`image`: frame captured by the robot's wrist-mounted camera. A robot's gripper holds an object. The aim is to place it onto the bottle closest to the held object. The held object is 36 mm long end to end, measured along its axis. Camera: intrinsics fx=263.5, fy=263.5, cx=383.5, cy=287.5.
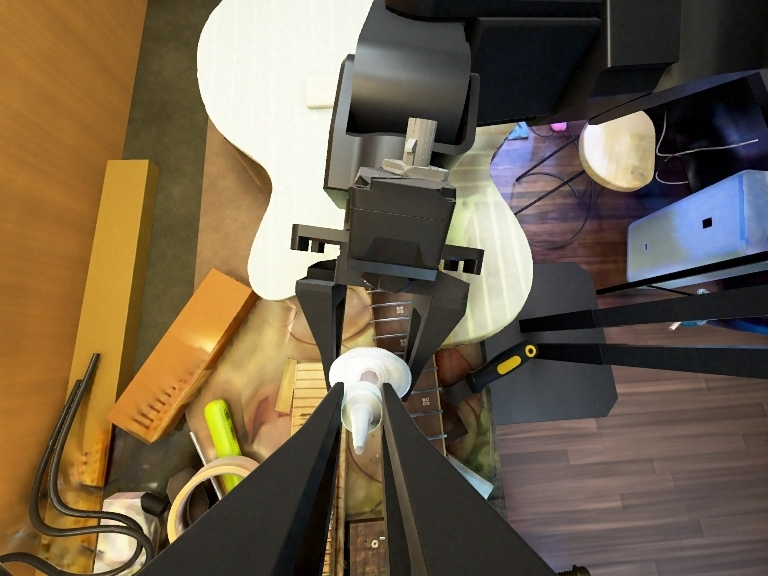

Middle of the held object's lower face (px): (362, 401)
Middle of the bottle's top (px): (369, 380)
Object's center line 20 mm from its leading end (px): (360, 424)
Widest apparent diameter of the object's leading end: 41 px
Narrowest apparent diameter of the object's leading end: 40 px
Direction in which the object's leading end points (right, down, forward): [-0.05, 0.06, 1.00]
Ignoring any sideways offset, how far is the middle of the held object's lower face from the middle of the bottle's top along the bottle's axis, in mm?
Unclear when looking along the axis: about 12 to 27 mm. A side view would settle it.
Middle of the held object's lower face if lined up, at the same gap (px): (368, 386)
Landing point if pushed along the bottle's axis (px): (363, 393)
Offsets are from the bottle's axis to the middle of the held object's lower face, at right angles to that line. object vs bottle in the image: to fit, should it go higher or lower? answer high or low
high
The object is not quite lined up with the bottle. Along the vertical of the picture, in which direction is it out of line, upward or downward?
Downward
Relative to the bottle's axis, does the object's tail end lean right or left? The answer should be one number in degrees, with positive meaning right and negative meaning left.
0
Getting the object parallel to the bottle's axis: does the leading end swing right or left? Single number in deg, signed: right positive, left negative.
0
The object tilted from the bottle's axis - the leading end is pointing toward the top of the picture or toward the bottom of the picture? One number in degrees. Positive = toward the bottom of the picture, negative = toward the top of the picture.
-8
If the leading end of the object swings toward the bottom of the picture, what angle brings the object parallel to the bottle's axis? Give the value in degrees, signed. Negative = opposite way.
+8
